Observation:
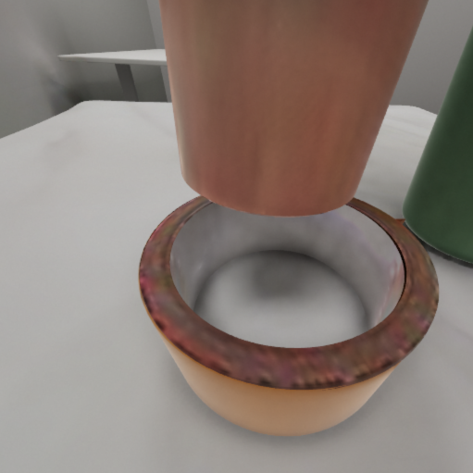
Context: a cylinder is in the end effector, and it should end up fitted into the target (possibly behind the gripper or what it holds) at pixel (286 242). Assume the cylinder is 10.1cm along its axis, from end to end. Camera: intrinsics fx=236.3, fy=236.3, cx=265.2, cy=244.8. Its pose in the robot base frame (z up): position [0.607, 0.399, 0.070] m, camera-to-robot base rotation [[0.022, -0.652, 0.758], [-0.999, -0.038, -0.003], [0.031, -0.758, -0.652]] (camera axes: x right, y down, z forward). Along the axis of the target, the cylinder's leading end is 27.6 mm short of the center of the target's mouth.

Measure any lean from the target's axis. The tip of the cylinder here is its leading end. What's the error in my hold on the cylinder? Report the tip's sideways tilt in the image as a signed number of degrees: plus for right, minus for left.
-3.7°
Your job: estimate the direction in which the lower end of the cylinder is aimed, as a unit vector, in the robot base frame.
[-0.02, 0.07, -1.00]
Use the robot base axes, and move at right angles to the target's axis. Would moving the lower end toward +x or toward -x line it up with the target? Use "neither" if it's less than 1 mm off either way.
+x
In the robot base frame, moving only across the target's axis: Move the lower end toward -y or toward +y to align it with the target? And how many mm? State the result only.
-y, 7.0 mm
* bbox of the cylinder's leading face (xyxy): [181, 144, 355, 219]
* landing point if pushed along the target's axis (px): (266, 252)
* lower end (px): (270, 172)
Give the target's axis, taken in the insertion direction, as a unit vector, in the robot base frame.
[0.00, 0.00, -1.00]
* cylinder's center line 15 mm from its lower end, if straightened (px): (273, 105)
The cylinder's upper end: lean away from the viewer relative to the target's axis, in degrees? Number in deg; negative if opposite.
1.1
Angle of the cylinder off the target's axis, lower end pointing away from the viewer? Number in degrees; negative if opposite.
-1.1
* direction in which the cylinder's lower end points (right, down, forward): [-0.10, 0.76, 0.64]
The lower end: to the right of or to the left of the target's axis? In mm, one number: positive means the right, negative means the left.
-6.6
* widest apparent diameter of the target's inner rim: 236 px
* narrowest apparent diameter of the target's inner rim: 159 px
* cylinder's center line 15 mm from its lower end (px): (277, 105)
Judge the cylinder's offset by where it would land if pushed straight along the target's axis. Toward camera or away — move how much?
6.1 mm away from the camera.
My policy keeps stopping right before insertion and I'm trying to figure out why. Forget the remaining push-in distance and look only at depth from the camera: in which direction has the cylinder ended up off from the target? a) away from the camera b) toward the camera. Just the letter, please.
b
